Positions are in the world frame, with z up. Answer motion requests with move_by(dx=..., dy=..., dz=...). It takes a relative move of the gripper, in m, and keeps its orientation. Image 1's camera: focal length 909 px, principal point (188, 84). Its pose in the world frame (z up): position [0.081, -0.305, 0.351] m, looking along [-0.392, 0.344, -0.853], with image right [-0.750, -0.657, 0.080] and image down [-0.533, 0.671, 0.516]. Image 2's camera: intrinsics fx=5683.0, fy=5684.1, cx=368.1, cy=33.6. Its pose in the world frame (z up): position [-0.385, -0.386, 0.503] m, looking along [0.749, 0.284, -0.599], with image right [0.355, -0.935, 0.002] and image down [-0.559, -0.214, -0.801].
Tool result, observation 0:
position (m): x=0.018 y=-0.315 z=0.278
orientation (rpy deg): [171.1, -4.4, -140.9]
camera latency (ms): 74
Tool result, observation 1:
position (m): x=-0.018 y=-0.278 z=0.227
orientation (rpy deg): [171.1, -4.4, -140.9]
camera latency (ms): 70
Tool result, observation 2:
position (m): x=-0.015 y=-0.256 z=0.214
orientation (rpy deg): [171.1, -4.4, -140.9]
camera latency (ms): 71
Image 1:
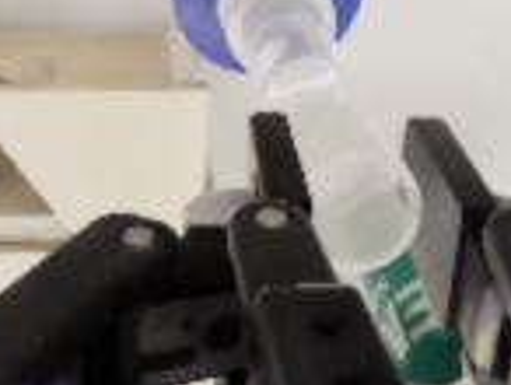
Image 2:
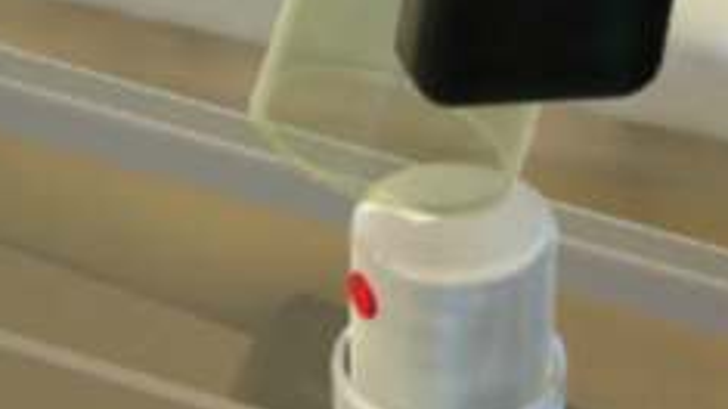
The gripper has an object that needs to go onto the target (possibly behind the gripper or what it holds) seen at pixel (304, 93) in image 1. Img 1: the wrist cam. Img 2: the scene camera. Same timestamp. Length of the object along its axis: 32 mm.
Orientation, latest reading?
[171.1, -4.4, -140.9]

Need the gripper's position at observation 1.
x=-0.018 y=-0.278 z=0.227

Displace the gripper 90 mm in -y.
move_by(dx=0.000, dy=-0.090, dz=0.000)
